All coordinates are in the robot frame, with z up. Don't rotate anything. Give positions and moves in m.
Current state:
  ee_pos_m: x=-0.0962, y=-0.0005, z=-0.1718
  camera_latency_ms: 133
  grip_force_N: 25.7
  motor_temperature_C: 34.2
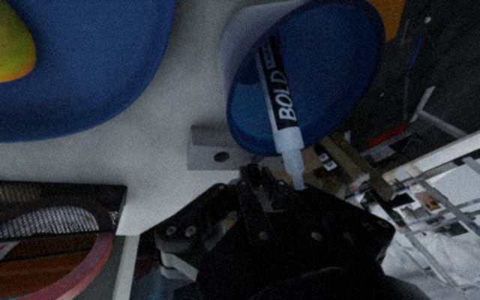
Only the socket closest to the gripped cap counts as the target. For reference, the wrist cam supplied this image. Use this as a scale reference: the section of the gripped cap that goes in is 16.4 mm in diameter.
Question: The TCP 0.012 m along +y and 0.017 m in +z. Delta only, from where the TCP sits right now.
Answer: x=0.0000, y=0.0120, z=0.0170
